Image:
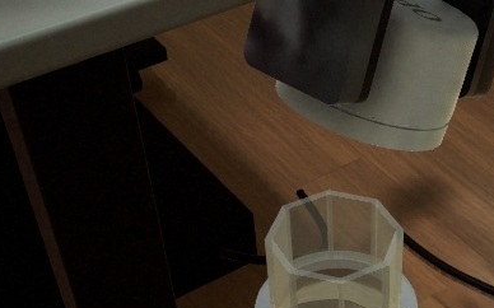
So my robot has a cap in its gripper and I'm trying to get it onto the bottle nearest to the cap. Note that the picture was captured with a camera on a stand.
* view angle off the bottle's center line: 47 degrees
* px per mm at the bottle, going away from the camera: 3.6
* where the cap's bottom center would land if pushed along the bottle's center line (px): x=360, y=202
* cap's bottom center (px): x=359, y=112
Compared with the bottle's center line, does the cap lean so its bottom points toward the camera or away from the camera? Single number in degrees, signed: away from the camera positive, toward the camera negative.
-16
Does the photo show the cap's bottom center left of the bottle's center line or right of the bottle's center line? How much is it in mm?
right, 4.8 mm
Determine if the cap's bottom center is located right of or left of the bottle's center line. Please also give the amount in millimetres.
right, 4.8 mm
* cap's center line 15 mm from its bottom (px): x=386, y=32
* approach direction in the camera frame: [-0.04, 0.69, 0.73]
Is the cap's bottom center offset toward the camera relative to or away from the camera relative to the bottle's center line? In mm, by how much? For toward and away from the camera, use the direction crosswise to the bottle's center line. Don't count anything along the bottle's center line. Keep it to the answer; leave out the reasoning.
away, 9.0 mm
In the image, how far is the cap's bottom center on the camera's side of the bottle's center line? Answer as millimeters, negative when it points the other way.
-9.0
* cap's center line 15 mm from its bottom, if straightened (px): x=359, y=38
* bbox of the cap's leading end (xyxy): [275, 75, 441, 153]
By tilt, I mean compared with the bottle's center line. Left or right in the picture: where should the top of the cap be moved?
Left
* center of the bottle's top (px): x=334, y=234
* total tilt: 24 degrees
